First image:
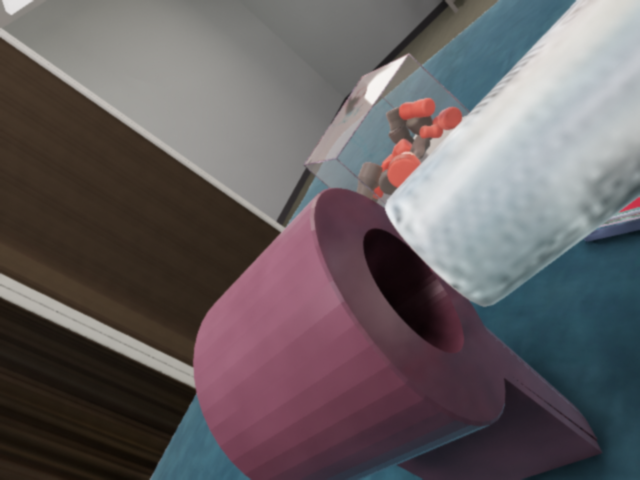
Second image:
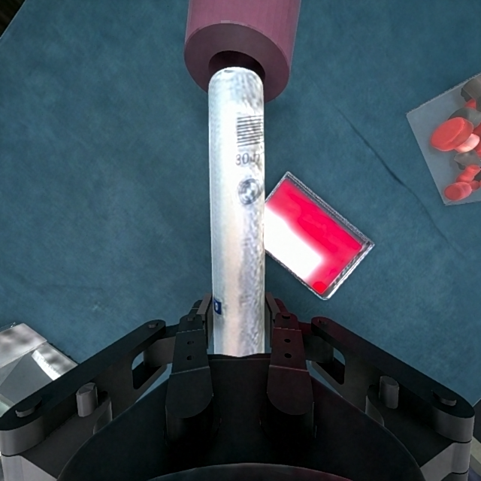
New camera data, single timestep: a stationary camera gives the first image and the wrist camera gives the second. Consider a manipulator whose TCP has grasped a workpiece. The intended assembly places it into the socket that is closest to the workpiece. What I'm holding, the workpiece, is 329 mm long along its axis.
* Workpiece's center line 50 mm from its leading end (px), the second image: x=236, y=165
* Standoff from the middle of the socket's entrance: 9.4 mm
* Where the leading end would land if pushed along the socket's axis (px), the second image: x=237, y=70
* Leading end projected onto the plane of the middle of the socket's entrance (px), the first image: x=404, y=275
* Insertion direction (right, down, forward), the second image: [0.14, -0.99, -0.10]
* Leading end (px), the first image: x=432, y=253
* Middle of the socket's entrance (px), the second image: x=237, y=75
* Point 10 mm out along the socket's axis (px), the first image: x=445, y=261
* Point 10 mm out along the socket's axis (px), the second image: x=234, y=91
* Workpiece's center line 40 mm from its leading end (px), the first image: x=575, y=123

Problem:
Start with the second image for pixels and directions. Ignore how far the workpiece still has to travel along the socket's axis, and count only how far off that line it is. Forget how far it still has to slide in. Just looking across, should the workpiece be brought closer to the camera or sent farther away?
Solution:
farther away

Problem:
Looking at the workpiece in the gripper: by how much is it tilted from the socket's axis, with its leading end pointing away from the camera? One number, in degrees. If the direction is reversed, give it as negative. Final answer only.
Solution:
1

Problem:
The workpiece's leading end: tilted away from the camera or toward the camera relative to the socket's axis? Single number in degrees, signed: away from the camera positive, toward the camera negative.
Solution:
1
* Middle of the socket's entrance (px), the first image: x=414, y=284
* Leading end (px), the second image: x=235, y=86
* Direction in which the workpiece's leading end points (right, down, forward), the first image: [-0.64, 0.69, 0.34]

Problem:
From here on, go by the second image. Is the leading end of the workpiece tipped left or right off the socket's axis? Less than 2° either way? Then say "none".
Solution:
Left

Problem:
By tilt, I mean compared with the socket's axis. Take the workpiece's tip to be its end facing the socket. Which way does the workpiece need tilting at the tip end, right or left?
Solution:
Right
